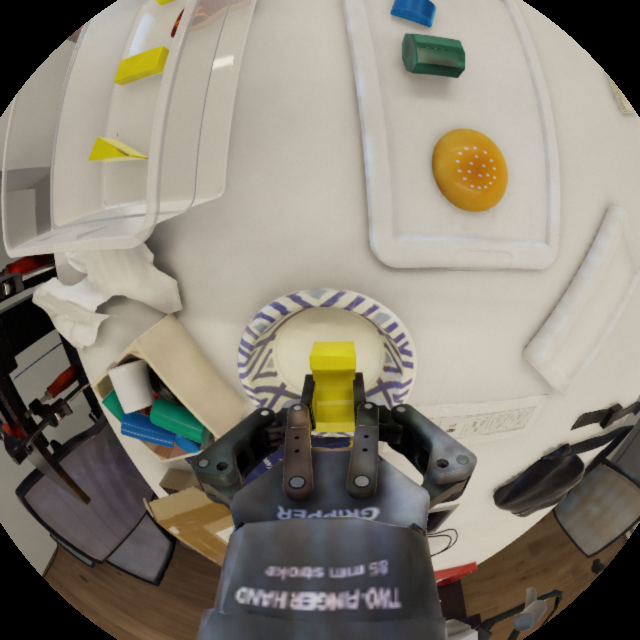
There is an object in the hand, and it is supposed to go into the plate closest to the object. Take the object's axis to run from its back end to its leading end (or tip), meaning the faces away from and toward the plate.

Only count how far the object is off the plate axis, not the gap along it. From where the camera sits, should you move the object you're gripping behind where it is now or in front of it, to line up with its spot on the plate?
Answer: Behind
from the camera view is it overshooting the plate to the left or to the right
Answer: to the right
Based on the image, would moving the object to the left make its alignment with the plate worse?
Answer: No
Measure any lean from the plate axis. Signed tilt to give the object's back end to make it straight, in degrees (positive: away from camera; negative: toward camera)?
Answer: +10°
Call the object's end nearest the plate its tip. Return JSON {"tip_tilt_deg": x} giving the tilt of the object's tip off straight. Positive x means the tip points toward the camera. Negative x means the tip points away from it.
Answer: {"tip_tilt_deg": -10}
